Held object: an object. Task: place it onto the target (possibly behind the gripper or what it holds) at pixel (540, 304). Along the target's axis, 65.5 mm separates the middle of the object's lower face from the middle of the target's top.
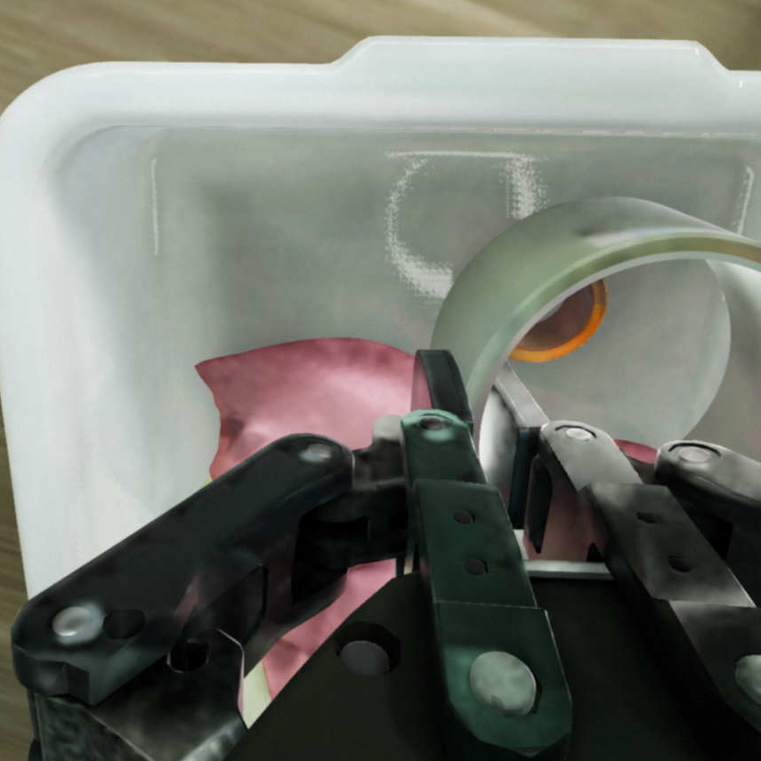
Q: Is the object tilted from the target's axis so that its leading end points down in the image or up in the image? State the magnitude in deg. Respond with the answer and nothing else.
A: down, 1 deg
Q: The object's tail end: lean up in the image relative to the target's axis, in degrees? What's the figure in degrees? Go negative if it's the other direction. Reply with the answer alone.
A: 1
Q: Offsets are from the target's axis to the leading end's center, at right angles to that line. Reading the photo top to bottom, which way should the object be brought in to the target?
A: Toward the bottom
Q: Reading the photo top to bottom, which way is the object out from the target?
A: Toward the top
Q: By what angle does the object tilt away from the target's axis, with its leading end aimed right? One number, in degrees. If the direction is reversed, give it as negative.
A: 0
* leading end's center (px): (586, 358)
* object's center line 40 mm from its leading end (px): (648, 426)
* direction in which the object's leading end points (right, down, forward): [0.03, -0.33, 0.94]
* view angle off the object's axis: 28 deg
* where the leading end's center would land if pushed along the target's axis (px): (524, 288)
